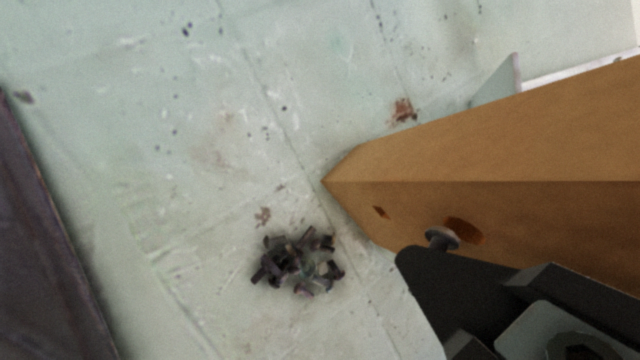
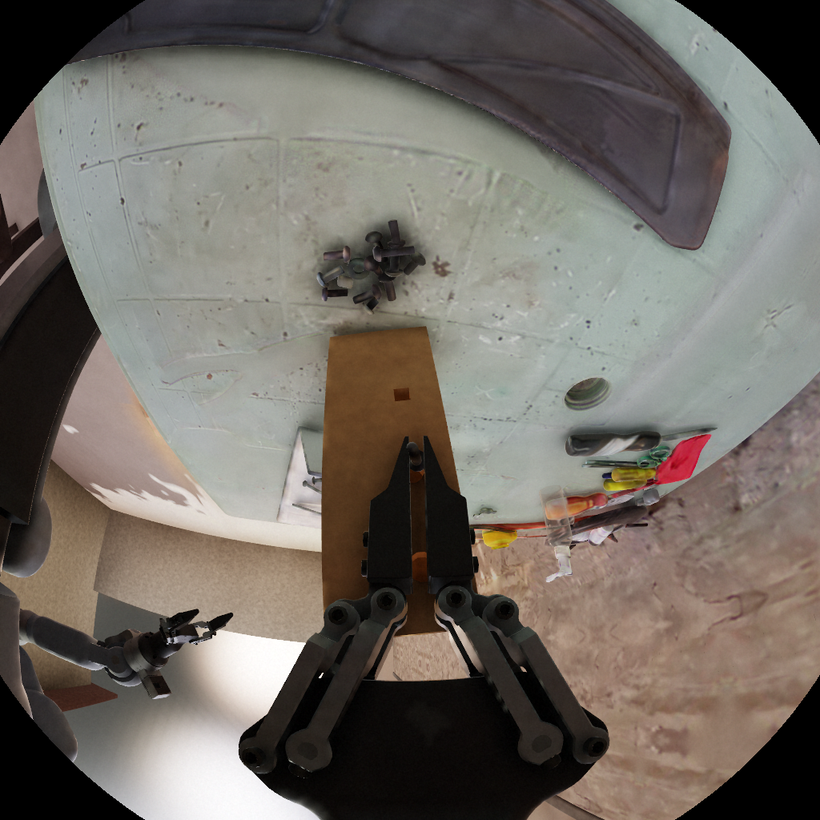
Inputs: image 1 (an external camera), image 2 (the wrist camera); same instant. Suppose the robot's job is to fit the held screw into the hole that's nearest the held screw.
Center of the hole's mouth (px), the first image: [462, 230]
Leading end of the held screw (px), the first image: [444, 233]
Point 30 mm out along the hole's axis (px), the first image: [397, 315]
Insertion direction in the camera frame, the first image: [0.70, -0.67, 0.23]
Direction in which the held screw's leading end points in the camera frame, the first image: [0.60, -0.67, 0.43]
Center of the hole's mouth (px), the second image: [410, 470]
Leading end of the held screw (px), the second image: [416, 461]
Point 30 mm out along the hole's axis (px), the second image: [407, 434]
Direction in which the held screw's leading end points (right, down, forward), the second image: [0.04, 0.39, 0.92]
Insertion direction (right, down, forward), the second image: [0.04, 0.59, 0.81]
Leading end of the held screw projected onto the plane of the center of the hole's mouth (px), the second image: [416, 465]
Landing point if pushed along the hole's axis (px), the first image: [452, 222]
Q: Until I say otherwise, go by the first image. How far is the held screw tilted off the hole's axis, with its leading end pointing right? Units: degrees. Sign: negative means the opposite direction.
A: -9.7
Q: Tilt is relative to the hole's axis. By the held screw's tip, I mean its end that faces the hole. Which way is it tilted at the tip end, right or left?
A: left
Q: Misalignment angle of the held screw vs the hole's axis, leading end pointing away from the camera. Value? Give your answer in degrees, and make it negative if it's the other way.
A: 8.6
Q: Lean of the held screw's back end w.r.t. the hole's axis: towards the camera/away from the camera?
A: Towards
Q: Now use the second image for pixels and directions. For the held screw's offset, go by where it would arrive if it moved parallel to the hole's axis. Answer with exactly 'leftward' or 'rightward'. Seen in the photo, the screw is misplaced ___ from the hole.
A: rightward
